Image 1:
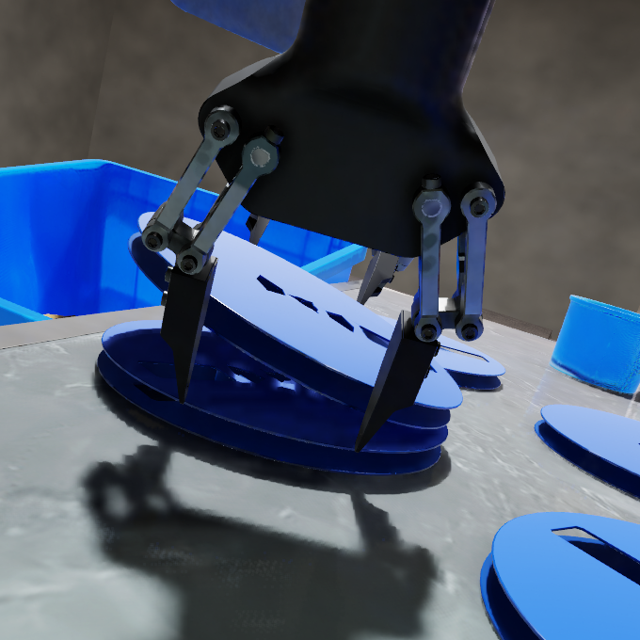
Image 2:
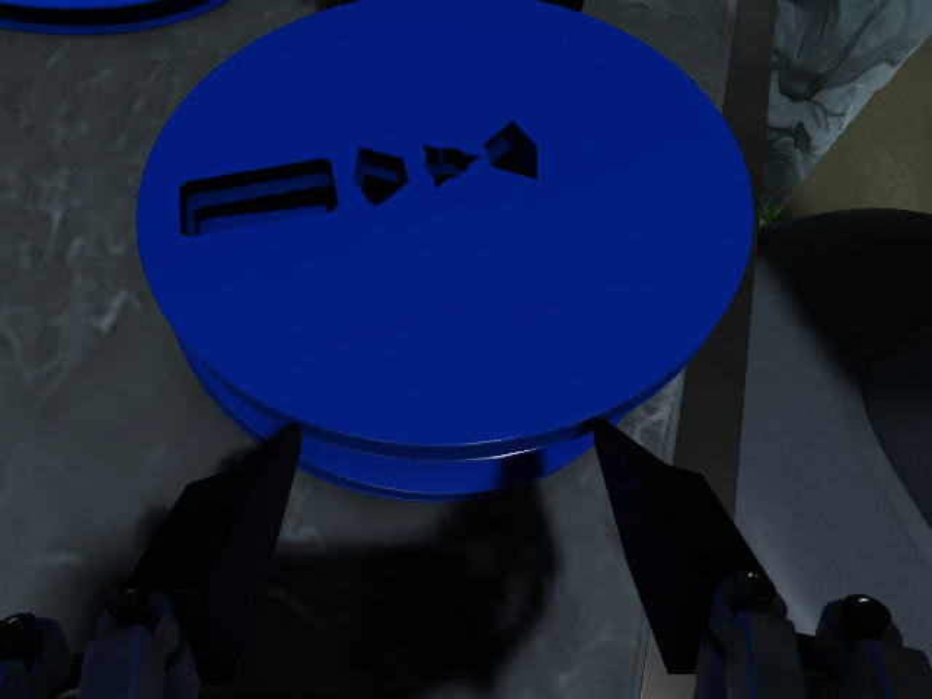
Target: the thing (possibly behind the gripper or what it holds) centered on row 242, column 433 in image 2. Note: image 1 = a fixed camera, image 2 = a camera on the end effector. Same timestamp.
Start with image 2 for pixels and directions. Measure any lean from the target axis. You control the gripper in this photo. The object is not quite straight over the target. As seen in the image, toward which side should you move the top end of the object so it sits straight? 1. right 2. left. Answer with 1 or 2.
1
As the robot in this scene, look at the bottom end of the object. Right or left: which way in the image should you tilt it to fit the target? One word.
left
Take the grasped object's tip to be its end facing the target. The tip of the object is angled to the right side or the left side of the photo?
It is angled to the right side.
